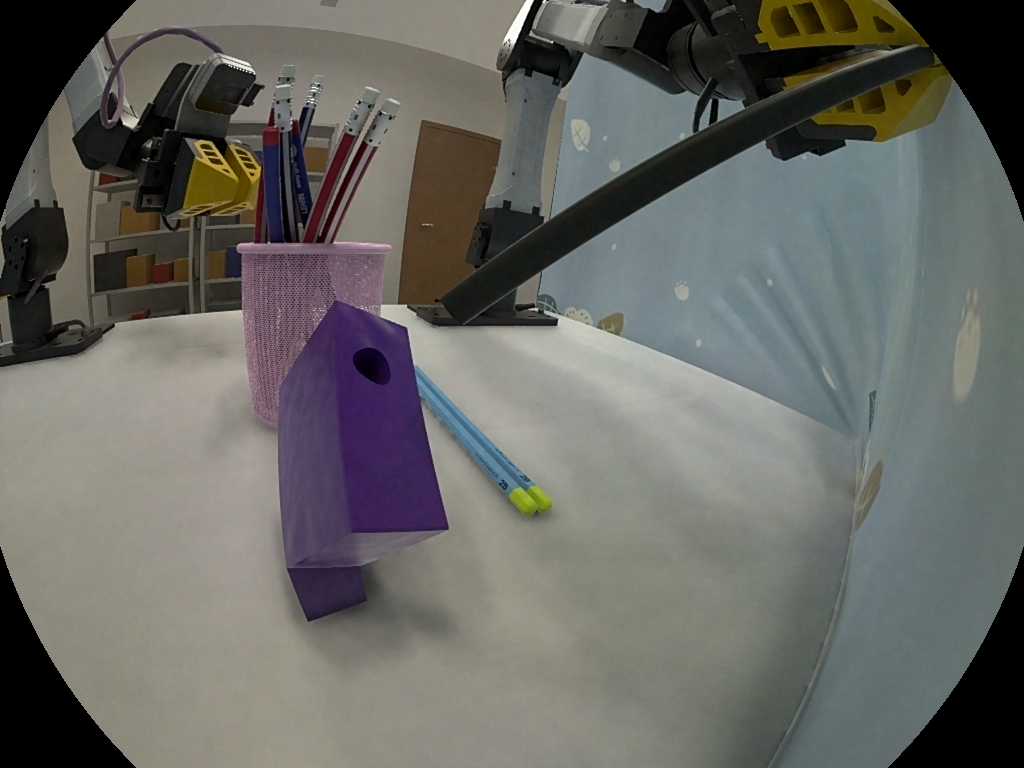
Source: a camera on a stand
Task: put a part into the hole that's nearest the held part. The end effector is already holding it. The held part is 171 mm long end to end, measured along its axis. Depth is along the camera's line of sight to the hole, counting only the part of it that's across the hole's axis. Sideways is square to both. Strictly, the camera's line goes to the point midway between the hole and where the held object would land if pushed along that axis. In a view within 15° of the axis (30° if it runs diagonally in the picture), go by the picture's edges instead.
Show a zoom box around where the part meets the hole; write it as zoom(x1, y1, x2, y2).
zoom(300, 140, 600, 440)
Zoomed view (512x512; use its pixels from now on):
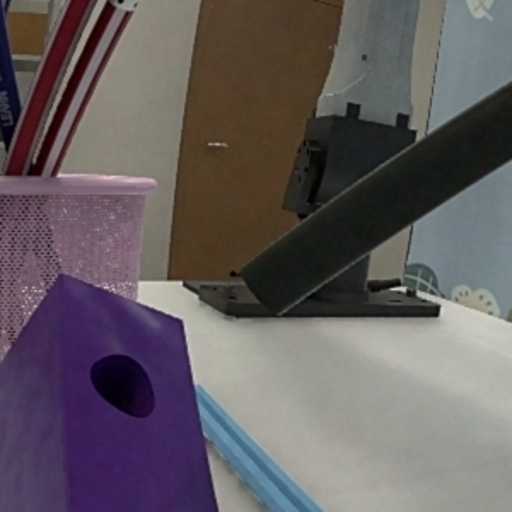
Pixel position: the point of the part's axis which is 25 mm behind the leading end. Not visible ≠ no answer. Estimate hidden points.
(444, 161)
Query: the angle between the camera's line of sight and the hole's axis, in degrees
49°
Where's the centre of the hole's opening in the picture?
(124, 384)
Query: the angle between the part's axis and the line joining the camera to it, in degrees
69°
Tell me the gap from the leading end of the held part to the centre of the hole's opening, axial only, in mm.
22 mm
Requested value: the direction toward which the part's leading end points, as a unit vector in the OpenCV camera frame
[-0.81, 0.48, 0.34]
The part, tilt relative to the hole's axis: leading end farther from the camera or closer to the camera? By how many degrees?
Closer, 5°
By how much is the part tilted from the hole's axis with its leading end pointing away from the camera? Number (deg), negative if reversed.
-5
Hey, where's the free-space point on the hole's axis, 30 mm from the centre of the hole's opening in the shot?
(278, 227)
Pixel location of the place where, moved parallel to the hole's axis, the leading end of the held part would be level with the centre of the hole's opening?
(155, 392)
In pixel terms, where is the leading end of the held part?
(262, 288)
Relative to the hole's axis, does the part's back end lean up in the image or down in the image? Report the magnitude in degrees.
Down, 6°
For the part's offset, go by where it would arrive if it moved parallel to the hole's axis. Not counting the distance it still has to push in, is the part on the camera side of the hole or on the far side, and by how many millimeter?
On the far side, 3 mm.
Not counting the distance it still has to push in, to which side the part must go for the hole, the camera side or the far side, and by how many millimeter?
To the camera side, 3 mm.
